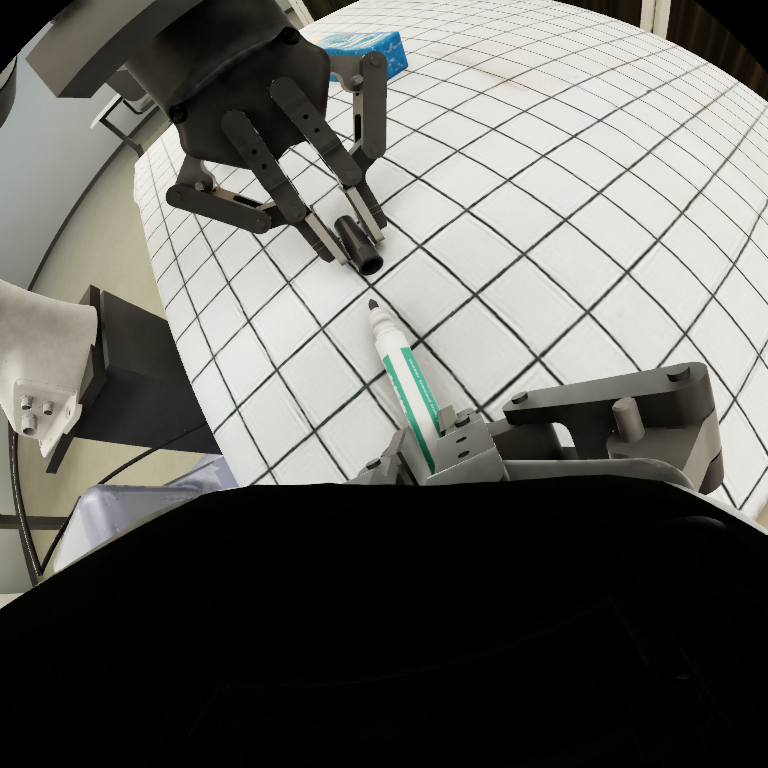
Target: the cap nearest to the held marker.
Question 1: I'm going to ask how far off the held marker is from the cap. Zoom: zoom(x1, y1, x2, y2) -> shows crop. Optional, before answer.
zoom(310, 250, 420, 360)
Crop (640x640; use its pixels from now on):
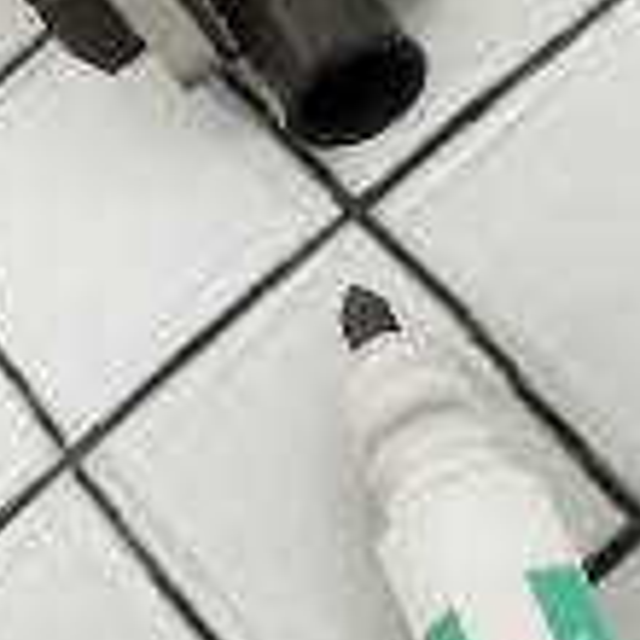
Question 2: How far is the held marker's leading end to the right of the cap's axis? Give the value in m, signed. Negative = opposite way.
-0.0100
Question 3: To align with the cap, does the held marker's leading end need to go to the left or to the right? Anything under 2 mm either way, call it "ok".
right
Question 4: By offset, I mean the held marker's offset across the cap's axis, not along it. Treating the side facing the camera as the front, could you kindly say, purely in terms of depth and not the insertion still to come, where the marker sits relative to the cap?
In front of it
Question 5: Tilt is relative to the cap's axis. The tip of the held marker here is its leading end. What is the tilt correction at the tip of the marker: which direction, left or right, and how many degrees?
Left, 4°
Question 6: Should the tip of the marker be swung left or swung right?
It should be swung left.
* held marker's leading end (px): [351, 287]
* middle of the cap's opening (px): [358, 94]
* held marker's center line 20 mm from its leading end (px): [434, 462]
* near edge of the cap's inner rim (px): [339, 60]
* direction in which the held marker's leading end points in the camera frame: [-0.37, -0.86, 0.35]
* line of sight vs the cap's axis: 52°
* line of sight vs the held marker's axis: 56°
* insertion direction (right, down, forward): [-0.44, -0.83, 0.34]
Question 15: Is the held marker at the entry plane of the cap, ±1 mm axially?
no
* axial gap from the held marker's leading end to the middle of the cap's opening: 0.0235 m
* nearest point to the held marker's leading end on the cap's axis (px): [464, 261]
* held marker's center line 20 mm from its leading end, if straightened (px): [449, 455]
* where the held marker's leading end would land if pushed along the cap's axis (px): [250, 115]
